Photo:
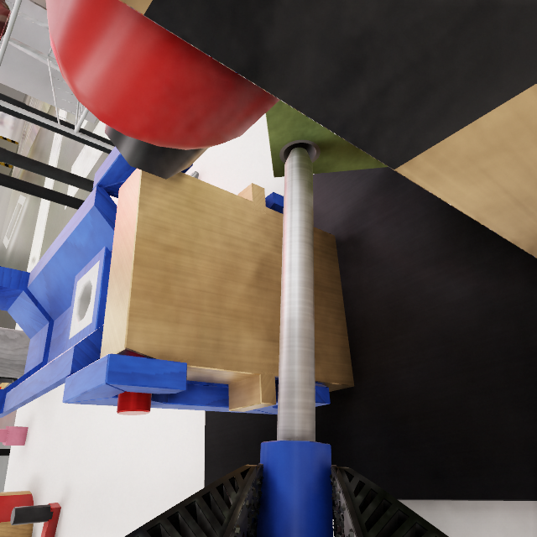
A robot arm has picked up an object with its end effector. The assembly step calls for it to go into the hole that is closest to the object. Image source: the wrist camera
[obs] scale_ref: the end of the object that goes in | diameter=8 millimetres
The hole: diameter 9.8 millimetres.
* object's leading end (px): (298, 152)

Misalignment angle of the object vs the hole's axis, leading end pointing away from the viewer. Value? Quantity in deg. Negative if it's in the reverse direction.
3.7

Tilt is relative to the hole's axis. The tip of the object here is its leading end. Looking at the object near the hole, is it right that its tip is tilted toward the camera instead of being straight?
No
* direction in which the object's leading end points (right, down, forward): [0.04, -0.88, 0.47]
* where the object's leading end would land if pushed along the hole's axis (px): (298, 145)

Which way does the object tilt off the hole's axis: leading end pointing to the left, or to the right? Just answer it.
right

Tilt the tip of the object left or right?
Left

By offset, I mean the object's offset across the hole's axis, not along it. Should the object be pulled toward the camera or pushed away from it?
pushed
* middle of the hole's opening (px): (299, 153)
